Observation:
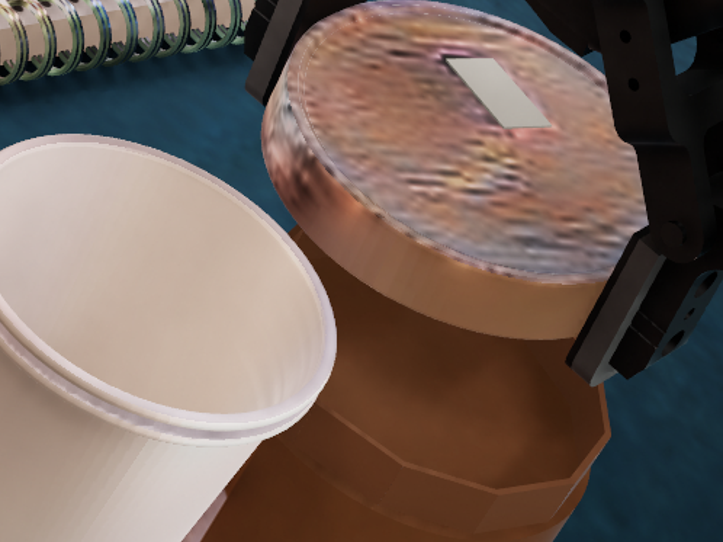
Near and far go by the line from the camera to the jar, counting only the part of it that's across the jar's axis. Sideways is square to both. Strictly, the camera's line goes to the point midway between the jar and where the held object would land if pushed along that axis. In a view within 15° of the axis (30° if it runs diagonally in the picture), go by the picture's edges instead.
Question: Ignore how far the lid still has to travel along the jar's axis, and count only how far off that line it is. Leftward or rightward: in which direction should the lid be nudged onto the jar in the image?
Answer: Rightward

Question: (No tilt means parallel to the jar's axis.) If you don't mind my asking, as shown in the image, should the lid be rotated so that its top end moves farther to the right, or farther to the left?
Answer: Its top end should move 5° farther to the right.

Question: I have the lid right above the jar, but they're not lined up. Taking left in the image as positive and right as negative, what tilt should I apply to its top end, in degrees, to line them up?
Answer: -5°

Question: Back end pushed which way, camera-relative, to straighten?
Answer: Away from the camera.

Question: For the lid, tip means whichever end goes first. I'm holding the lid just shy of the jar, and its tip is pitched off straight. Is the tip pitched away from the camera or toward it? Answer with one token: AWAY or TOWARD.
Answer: AWAY

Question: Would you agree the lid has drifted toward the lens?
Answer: No

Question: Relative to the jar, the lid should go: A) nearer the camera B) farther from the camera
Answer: A

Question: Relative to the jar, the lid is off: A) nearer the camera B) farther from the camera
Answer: B
